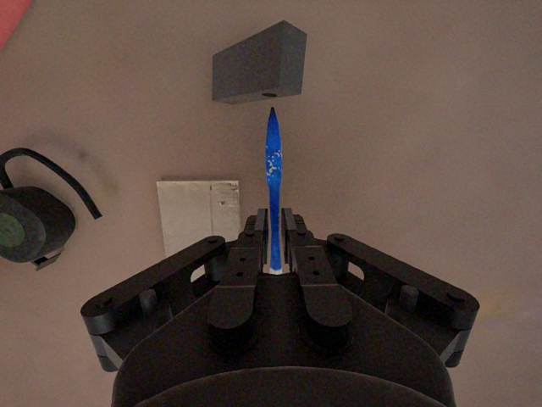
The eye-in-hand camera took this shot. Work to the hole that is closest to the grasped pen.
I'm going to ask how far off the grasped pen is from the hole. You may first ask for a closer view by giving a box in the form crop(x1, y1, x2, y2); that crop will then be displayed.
crop(210, 50, 310, 150)
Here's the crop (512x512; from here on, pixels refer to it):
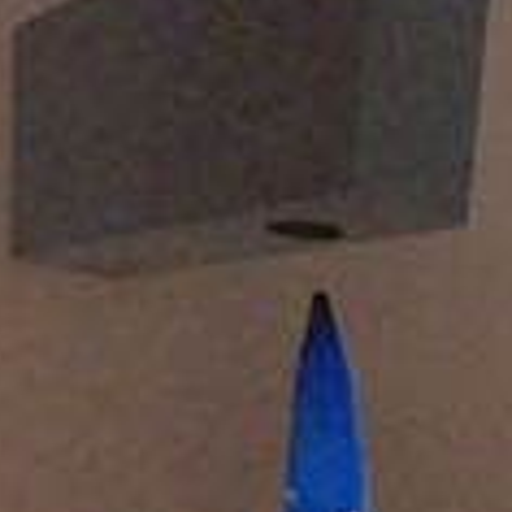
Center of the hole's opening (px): (305, 230)
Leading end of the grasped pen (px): (320, 290)
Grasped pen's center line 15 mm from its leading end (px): (322, 419)
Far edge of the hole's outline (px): (304, 239)
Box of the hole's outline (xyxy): [264, 220, 345, 239]
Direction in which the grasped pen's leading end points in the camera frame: [-0.02, -0.97, -0.25]
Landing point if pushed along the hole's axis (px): (324, 225)
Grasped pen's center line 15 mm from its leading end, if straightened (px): (311, 418)
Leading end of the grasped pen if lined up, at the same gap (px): (300, 294)
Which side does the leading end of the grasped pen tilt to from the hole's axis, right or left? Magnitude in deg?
Left, 5.5°
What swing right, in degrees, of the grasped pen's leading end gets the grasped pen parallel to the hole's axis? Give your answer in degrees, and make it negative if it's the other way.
5.5
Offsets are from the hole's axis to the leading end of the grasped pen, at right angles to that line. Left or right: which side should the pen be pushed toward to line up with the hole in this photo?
left
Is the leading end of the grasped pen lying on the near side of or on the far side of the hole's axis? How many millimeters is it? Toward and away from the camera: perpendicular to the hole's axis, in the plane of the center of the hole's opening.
Unclear from this view: somewhere between 5.0 mm to the near side and 5.0 mm to the far side. I'd look again from closer, or from another side.
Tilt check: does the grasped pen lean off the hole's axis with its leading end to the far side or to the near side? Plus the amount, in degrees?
Near side, 0.5°
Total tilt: 5.5°
